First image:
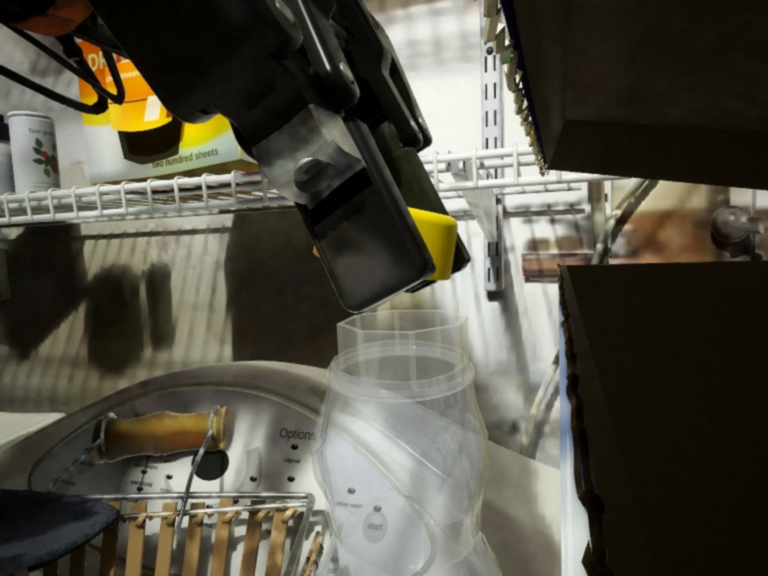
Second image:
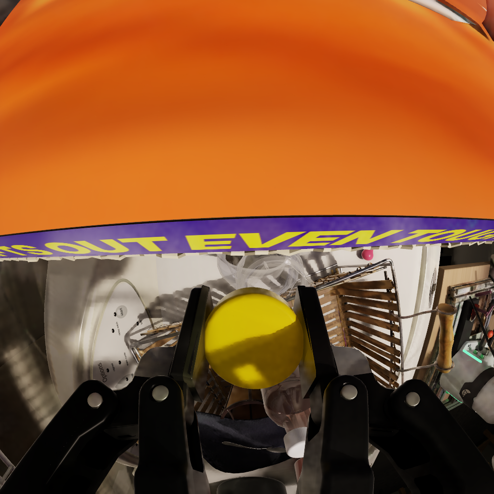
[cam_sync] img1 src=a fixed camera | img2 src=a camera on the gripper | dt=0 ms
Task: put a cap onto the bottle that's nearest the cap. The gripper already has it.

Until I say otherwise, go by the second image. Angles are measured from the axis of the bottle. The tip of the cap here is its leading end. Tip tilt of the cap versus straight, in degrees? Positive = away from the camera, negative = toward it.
+13°

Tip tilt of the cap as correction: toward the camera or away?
As correction, the tip should be tilted 13° toward the camera.

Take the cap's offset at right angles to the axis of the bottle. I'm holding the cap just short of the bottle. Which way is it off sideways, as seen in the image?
Left.

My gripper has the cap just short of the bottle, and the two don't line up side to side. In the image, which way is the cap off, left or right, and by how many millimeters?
Left, 15 mm

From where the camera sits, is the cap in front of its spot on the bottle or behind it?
behind

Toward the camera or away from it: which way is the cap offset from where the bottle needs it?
Away

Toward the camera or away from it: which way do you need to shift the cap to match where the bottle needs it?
Toward
